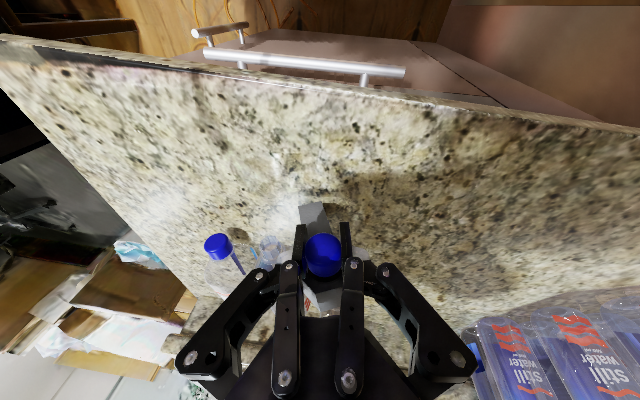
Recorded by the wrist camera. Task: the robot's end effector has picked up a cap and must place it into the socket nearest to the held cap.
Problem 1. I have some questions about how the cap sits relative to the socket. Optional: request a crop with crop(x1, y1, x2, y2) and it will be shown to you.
crop(270, 200, 370, 300)
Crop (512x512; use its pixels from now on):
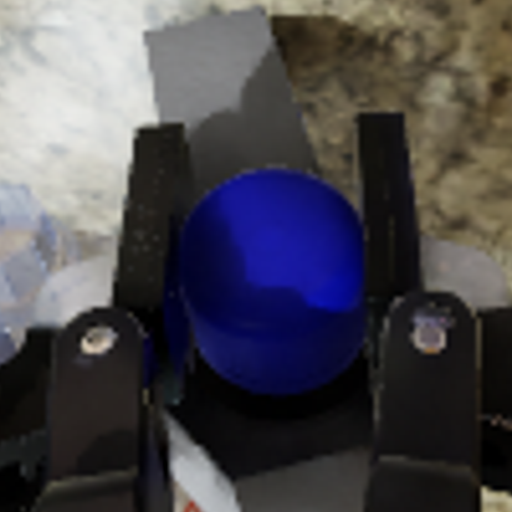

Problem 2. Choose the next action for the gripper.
Move the cap 0.15 cm towards the camera. Then slide it straight in.
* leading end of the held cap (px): (281, 308)
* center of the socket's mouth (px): (283, 322)
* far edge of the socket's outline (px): (268, 238)
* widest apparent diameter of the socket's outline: 204 px
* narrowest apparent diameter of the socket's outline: 184 px
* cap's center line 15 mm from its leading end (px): (272, 258)
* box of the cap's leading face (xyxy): [192, 230, 372, 396]
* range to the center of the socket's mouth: 17.7 cm
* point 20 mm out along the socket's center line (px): (270, 252)
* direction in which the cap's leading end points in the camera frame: [0.11, 0.71, 0.70]
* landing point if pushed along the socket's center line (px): (282, 314)
